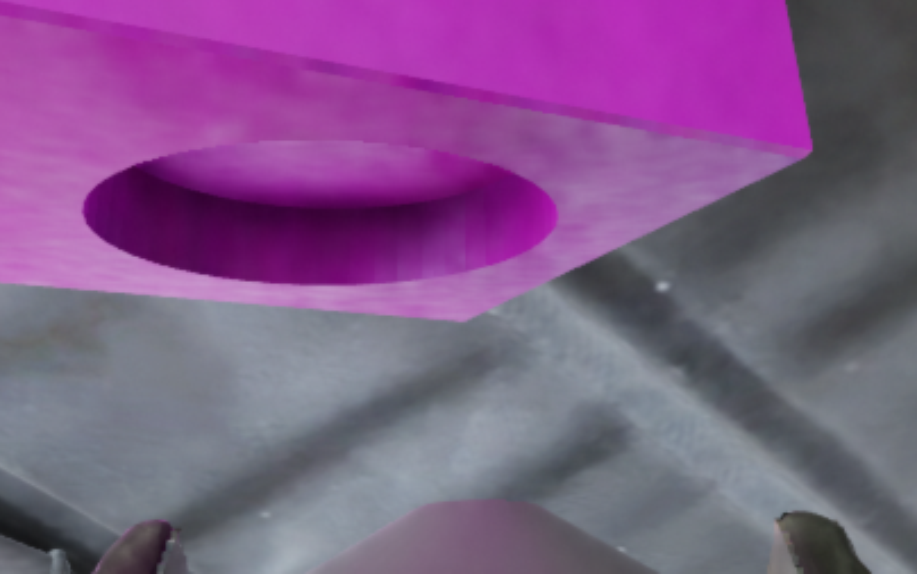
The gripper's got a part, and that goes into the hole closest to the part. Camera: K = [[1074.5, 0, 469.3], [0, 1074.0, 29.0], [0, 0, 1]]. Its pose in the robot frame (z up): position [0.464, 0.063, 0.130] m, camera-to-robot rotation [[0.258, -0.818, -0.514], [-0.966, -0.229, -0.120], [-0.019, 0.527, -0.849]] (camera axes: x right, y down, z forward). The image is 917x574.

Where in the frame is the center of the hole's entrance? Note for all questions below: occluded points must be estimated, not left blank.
(326, 226)
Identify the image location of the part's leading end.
(479, 509)
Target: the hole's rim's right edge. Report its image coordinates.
(556, 224)
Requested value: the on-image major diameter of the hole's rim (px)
474
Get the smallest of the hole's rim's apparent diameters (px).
145
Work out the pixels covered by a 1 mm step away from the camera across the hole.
3.3
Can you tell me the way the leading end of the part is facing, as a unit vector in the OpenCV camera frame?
[-0.01, -0.85, 0.52]
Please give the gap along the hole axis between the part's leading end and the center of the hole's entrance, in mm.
24.7
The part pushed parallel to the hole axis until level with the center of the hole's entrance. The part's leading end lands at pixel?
(471, 230)
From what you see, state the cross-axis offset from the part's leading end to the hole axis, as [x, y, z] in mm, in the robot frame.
[-1.7, 13.7, 1.8]
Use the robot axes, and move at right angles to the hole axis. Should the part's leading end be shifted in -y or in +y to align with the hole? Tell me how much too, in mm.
13.7 mm +y
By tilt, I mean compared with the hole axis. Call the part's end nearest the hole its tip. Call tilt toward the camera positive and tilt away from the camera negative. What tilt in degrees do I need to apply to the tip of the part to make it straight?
+4°
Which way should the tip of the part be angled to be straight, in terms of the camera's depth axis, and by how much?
Toward the camera, 4°
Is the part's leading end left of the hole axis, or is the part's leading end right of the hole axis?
right
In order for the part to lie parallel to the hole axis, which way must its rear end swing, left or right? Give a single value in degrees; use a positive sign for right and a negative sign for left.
1
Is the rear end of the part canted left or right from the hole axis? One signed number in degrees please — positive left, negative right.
1
